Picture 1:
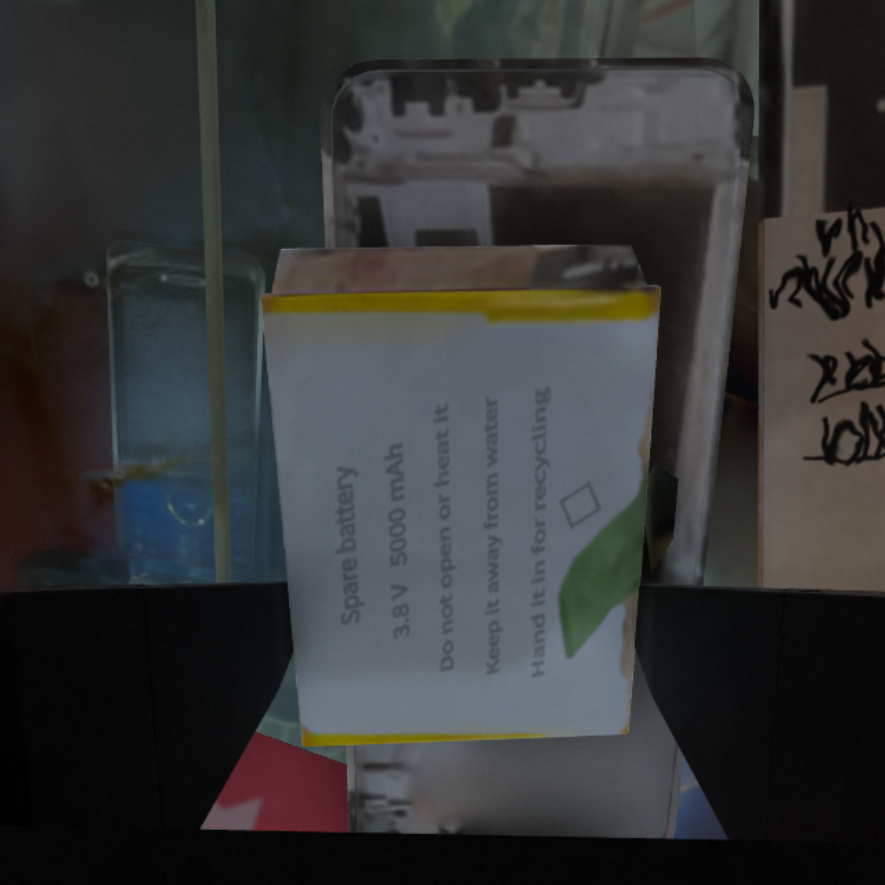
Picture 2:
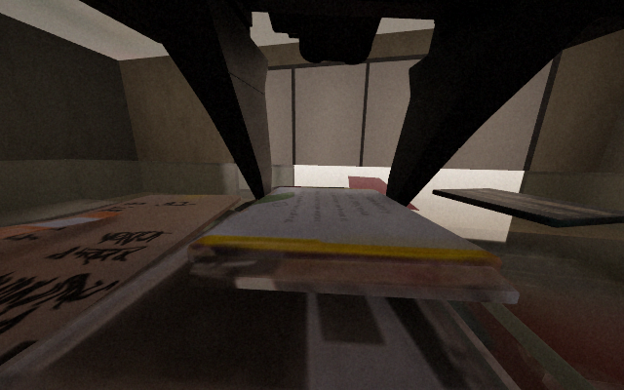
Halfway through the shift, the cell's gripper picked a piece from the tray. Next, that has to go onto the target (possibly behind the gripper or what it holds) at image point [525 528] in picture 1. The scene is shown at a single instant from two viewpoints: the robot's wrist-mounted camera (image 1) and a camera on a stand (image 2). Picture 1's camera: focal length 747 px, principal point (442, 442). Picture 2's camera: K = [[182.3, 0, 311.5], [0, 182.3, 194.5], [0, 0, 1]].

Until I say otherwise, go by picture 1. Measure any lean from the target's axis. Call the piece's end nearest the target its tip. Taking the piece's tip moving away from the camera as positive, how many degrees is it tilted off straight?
-2°
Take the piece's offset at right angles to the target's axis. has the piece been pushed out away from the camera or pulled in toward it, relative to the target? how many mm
pulled in toward the camera, 6.5 mm
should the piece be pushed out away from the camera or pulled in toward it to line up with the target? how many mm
pushed out away from the camera, 6.5 mm
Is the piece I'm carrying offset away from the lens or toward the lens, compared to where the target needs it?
It's offset toward the lens.
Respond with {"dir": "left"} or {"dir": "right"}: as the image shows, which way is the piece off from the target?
{"dir": "left"}
